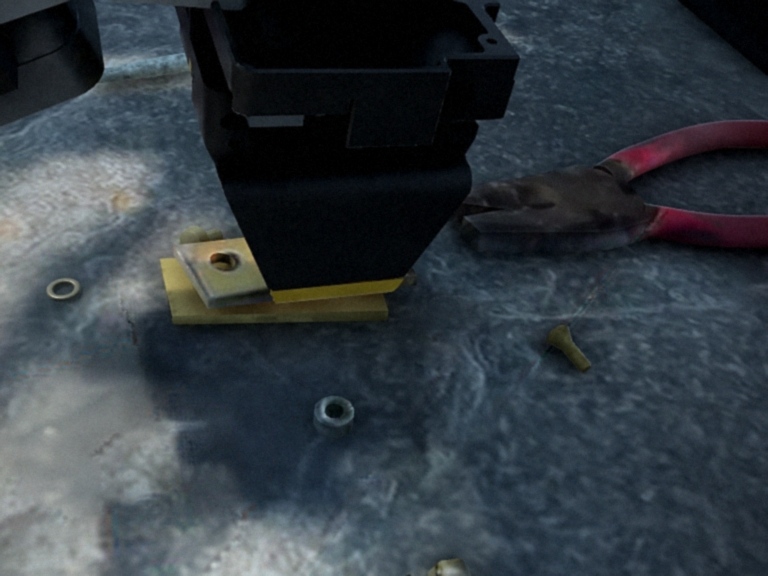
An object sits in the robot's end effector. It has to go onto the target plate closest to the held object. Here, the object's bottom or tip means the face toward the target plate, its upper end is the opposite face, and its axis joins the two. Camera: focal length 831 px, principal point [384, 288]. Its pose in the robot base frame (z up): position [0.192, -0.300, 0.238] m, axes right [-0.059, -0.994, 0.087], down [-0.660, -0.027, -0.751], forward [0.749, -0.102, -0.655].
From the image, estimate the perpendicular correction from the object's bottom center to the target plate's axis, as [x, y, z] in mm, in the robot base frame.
[-1.6, 7.0, 0.0]

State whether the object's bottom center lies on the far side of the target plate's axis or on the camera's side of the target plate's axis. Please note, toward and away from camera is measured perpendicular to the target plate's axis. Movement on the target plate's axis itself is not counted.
Far side

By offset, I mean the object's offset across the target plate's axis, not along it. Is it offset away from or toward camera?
Away

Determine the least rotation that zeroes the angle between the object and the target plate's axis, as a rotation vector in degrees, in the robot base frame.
[-1, 0, 0]

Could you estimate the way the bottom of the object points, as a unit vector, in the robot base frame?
[-0.01, 0.02, -1.00]

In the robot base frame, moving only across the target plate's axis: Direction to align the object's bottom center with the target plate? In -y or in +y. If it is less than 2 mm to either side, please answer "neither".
+y

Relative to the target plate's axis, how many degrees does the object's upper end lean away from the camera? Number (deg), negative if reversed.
0

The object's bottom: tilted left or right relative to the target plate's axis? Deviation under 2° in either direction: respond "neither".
neither

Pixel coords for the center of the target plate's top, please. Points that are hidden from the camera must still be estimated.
[272, 283]

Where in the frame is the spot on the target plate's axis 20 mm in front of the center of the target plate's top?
[272, 231]

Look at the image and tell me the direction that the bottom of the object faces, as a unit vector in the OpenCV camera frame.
[-0.11, 0.75, 0.65]

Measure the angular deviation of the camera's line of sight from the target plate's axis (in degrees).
49°

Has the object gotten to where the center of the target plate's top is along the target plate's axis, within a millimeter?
No

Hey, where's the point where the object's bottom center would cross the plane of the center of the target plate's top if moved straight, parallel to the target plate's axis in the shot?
[295, 280]
